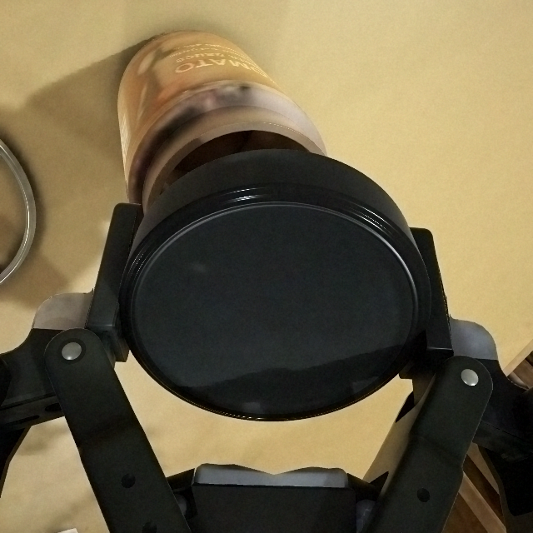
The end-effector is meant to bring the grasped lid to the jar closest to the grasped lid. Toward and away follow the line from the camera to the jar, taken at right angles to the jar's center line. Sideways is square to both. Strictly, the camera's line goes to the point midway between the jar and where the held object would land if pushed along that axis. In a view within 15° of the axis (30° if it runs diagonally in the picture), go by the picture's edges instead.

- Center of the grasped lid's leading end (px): (273, 281)
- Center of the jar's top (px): (246, 217)
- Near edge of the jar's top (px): (205, 131)
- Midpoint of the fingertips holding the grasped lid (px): (273, 212)
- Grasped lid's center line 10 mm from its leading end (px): (274, 305)
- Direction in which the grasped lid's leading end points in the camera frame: [-0.01, -0.58, 0.81]
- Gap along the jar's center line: 42.5 mm
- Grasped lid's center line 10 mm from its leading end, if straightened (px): (284, 304)
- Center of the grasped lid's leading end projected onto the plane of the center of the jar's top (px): (237, 206)

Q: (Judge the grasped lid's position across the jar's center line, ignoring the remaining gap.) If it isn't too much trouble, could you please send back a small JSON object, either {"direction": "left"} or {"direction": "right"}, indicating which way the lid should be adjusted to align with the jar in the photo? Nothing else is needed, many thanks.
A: {"direction": "right"}

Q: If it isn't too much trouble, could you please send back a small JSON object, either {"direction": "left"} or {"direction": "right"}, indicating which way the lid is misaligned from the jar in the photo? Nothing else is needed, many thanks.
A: {"direction": "left"}

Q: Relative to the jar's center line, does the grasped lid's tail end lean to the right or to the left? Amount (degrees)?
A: 14° left

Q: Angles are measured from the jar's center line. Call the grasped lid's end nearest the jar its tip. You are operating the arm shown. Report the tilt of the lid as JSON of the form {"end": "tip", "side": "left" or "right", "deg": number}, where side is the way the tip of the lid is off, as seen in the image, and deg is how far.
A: {"end": "tip", "side": "right", "deg": 14}

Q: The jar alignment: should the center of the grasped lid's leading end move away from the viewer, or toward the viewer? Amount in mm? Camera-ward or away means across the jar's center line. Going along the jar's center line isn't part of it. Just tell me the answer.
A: 5.5 mm away

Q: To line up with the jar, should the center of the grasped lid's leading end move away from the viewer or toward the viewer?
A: Away
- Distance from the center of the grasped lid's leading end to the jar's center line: 5.6 mm
